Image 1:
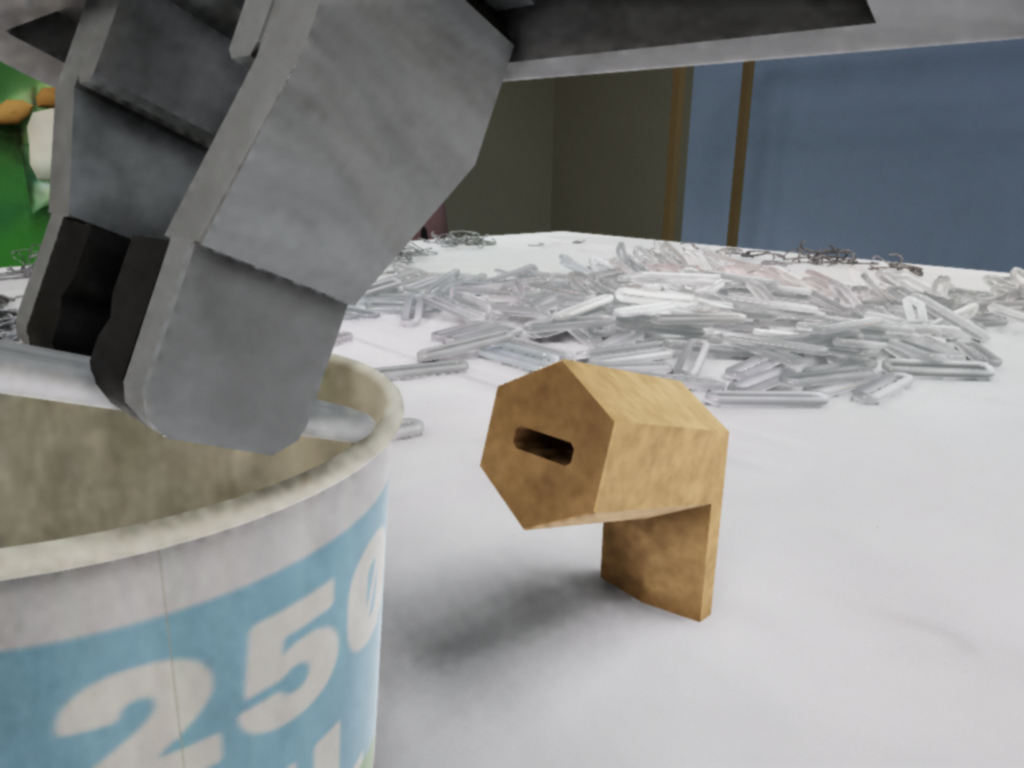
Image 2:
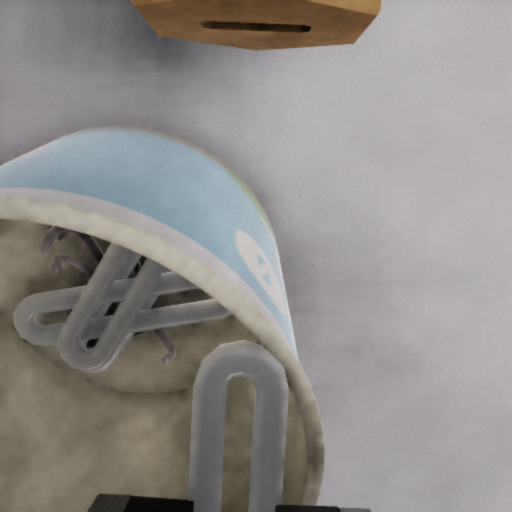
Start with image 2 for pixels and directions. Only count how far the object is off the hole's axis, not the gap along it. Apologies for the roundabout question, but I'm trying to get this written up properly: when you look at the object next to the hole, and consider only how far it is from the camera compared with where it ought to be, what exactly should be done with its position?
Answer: Move it farther from the camera
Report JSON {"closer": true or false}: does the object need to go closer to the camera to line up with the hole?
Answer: {"closer": false}
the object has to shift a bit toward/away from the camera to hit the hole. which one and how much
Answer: away, 2.0 mm
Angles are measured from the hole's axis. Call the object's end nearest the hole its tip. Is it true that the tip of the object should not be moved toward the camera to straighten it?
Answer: No
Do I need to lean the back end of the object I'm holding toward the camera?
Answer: No.
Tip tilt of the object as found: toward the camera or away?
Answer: As found, the tip is tilted 5° away from the camera.
